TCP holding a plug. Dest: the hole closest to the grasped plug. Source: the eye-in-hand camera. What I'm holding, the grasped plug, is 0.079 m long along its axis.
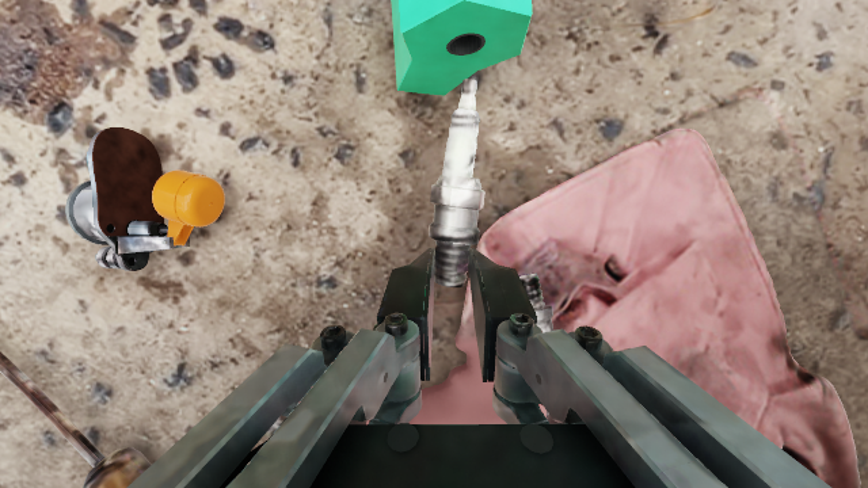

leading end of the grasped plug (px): (469, 81)
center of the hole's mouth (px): (465, 44)
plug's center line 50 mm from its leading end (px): (452, 216)
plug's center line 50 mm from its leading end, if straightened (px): (477, 217)
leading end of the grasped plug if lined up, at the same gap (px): (468, 91)
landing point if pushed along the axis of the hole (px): (467, 31)

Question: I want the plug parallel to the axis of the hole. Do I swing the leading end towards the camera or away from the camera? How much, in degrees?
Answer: away, 6 degrees

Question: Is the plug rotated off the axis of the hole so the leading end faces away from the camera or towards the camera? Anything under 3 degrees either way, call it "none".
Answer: towards

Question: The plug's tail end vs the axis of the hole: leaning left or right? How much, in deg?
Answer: left, 11 degrees

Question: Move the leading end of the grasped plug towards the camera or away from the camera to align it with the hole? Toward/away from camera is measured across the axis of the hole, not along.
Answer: away

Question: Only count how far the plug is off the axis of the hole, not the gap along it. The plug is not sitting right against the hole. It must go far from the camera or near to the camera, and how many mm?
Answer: Far from the camera, by 9 mm.

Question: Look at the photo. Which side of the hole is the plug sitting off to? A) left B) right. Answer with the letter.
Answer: B

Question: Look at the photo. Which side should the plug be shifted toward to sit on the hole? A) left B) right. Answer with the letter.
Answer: A
